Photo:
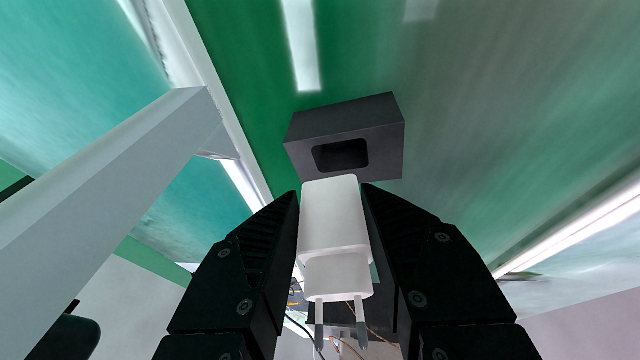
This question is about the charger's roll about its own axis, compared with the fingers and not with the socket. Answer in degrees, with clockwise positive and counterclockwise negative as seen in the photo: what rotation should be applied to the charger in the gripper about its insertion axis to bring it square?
+7°
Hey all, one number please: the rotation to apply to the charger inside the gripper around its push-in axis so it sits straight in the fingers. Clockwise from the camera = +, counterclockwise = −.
7°
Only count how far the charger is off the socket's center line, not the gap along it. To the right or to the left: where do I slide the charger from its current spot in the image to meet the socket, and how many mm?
To the right, 6.3 mm
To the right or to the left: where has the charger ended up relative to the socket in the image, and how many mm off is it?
To the left, 6.3 mm
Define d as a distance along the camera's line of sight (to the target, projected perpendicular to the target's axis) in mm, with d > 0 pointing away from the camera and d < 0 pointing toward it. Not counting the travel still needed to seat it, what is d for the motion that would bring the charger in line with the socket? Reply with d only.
-3.1
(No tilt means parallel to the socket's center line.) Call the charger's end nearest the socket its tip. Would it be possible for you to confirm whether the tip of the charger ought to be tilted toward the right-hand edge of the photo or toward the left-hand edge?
It ought to be tilted toward the right-hand edge.
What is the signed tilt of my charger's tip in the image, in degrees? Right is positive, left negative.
-5°
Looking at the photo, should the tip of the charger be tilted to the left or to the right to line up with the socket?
To the right.
